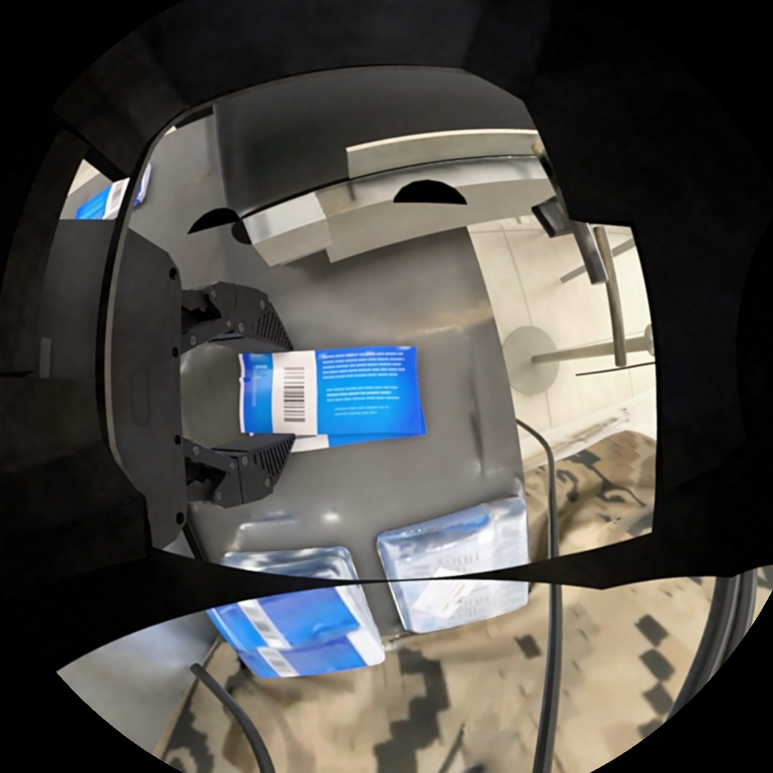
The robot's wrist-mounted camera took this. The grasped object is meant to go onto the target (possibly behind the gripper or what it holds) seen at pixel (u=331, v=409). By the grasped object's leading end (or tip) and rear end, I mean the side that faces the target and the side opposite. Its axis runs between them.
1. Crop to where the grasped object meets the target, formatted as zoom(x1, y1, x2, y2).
zoom(160, 210, 510, 560)
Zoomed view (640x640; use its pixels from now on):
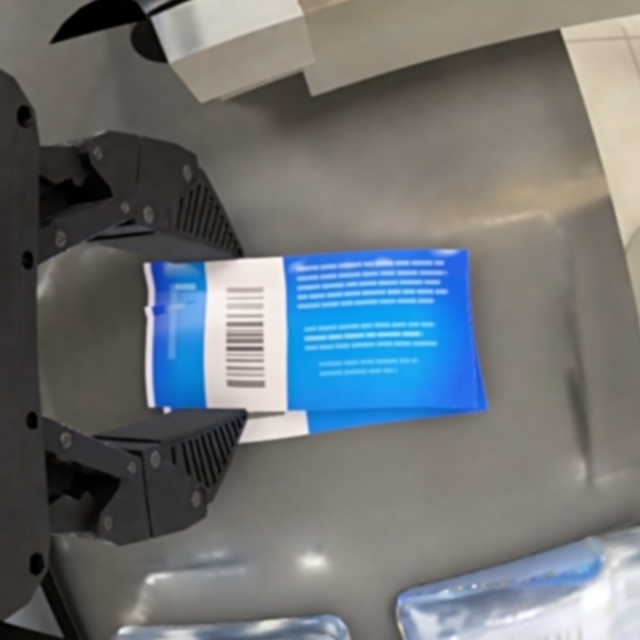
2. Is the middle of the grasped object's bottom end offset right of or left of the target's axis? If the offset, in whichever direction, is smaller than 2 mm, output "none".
Left
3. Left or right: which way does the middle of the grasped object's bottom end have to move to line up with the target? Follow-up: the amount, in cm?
0.47 cm right
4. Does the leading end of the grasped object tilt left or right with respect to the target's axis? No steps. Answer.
Right
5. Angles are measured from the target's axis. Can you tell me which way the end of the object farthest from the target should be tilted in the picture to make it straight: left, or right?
Right
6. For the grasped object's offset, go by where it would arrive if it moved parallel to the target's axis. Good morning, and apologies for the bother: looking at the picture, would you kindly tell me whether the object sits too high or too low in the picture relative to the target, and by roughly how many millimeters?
Too high, by 8.1 mm
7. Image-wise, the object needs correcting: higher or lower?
Lower
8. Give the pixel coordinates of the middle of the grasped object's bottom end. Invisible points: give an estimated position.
[298, 342]
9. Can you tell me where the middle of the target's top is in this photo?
[312, 364]
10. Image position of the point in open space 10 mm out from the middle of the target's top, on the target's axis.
[309, 366]
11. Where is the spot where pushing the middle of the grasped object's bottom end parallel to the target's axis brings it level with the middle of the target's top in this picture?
[300, 342]
